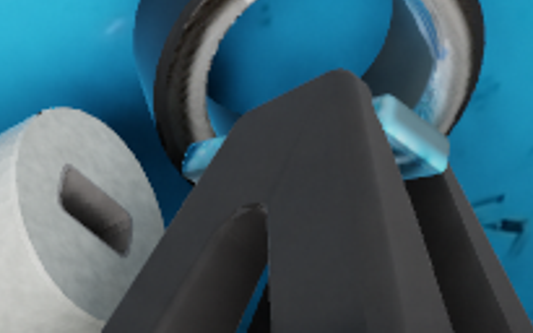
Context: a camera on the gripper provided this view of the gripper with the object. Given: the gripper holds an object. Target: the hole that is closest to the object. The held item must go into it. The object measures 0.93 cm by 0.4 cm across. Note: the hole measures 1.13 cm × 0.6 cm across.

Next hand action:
Swing the object's rear end 9° up in the image and 22° away from the camera, pivoting on its leading end. Roll it 3° clockwise, as seen from its rear end. Shift the object 2.5 mm up in the image. Then guide it straight in.
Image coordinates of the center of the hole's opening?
[96, 211]
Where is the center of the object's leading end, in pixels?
[212, 178]
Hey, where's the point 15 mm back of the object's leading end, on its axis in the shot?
[309, 157]
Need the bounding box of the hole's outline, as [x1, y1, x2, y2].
[58, 162, 131, 258]
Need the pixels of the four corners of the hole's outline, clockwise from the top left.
[66, 162], [131, 216], [125, 258], [58, 205]
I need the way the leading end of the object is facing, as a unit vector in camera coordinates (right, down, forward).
[-0.66, 0.30, 0.68]
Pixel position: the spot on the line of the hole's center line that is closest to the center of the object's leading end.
[204, 156]
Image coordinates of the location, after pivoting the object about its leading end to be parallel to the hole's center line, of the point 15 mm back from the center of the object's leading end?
[328, 120]
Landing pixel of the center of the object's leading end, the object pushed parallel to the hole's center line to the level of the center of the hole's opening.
[103, 232]
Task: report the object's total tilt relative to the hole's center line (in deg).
23
